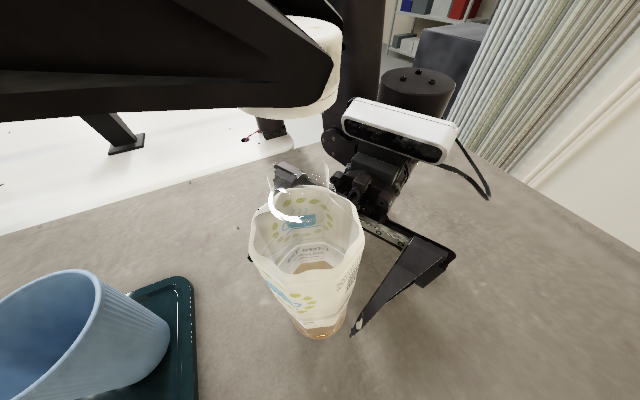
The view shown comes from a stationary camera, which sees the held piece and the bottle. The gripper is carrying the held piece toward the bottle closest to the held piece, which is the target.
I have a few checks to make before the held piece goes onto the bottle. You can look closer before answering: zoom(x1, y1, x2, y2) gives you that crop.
zoom(230, 80, 400, 250)
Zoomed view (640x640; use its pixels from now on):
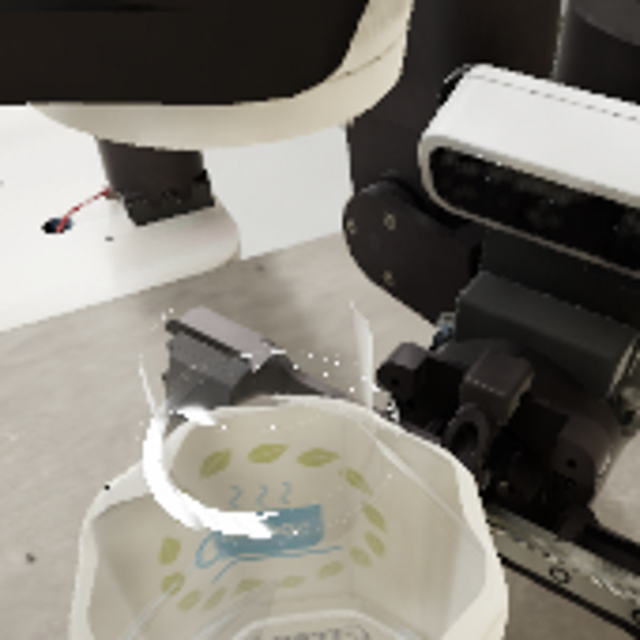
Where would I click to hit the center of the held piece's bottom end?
(209, 51)
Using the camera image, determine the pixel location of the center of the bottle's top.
(256, 346)
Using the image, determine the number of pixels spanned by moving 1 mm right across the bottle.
9.5
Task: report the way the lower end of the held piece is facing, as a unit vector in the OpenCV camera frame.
[-0.03, 0.64, 0.77]
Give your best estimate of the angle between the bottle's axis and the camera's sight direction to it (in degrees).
50
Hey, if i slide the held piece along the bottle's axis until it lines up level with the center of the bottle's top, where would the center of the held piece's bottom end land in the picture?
(251, 341)
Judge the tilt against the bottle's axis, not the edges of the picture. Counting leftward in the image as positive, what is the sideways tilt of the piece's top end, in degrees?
-3°
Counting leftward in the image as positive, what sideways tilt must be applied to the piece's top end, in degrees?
3°
